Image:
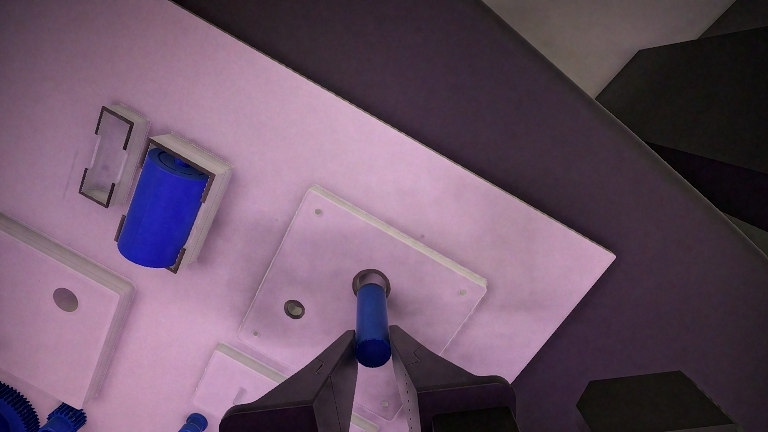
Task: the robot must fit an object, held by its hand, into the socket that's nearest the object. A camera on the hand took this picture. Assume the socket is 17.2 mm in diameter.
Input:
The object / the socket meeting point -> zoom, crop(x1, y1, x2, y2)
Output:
crop(290, 220, 420, 350)
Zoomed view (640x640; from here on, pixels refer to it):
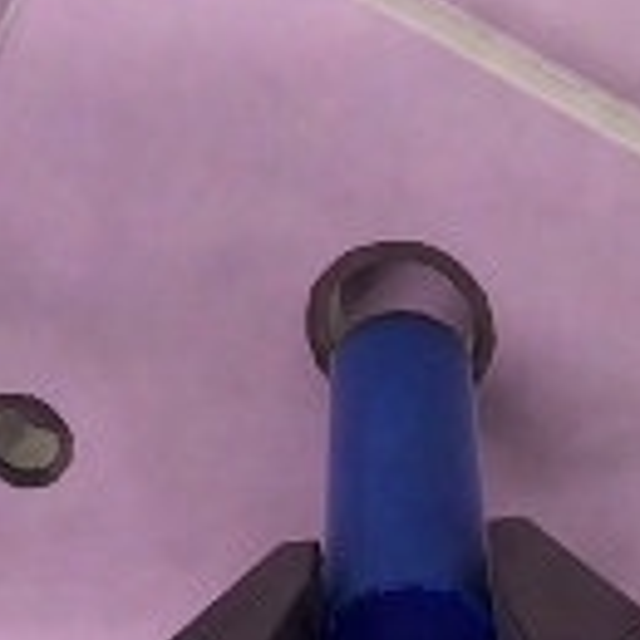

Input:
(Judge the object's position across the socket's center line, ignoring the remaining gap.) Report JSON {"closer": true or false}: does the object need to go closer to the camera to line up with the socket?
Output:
{"closer": true}

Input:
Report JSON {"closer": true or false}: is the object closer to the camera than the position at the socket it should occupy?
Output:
{"closer": false}

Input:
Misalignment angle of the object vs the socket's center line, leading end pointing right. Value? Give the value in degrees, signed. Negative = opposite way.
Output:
-11

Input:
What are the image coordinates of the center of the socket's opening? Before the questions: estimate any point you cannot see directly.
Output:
(399, 327)

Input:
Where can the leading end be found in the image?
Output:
(400, 371)

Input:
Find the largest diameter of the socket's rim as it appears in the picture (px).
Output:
151 px

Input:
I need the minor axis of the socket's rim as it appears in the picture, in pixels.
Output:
133 px

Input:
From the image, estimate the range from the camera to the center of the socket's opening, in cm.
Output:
23.3 cm

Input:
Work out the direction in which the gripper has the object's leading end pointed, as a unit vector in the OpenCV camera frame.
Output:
[-0.05, -0.34, 0.94]

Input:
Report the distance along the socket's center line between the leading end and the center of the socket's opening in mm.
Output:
3.1 mm

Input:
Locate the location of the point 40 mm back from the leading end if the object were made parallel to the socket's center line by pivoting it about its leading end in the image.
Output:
(332, 576)

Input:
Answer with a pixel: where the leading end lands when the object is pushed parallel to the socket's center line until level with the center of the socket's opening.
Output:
(404, 358)
